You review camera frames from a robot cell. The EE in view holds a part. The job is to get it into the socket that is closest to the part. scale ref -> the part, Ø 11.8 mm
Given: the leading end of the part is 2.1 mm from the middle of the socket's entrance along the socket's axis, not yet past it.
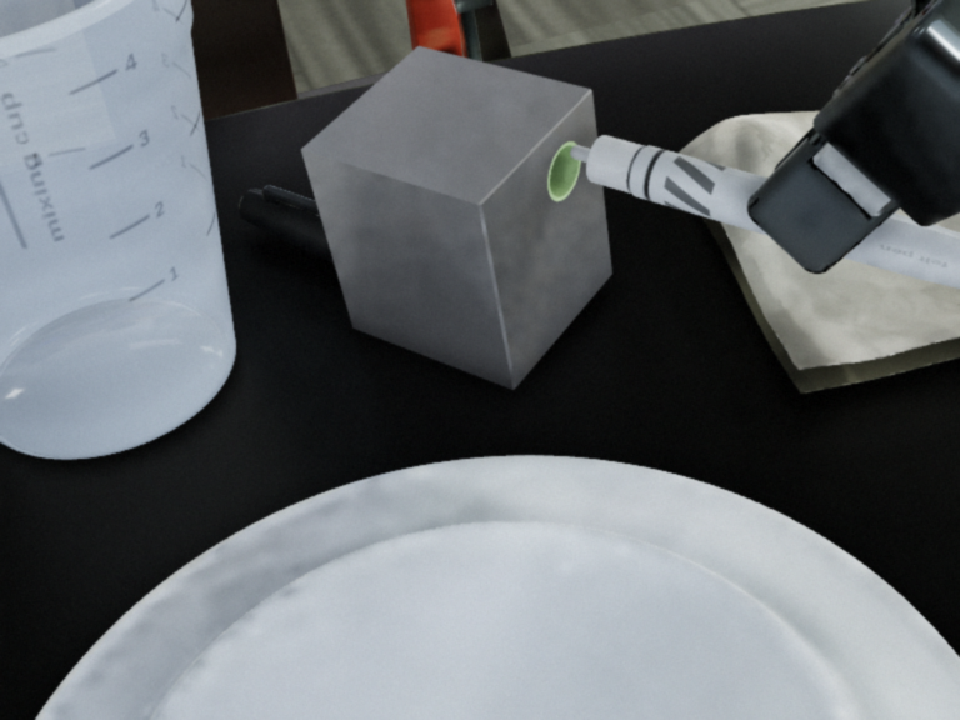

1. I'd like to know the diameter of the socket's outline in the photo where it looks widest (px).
54 px
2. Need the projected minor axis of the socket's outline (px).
25 px
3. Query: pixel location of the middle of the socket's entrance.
(564,171)
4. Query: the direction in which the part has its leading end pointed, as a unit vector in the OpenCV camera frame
[-0.83, -0.32, 0.46]
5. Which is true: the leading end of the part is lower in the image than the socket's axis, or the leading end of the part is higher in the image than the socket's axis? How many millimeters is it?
Higher, 5 mm
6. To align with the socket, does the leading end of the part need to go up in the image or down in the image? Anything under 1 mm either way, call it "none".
Down
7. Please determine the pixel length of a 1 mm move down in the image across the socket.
4.3
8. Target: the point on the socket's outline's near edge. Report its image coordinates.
(551,168)
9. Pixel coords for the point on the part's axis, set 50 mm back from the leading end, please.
(771,208)
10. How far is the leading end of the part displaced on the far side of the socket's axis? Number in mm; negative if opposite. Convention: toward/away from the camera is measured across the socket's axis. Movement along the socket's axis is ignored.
-4
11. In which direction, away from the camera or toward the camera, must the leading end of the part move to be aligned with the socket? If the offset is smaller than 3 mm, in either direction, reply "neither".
Away
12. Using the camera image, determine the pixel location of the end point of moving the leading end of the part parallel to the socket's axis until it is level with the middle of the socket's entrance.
(563,148)
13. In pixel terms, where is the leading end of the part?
(571,150)
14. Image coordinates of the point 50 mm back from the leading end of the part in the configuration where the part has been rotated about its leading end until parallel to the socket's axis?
(770,205)
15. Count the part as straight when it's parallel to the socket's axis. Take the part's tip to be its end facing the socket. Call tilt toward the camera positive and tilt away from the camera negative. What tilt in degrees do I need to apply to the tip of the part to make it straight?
-1.8°
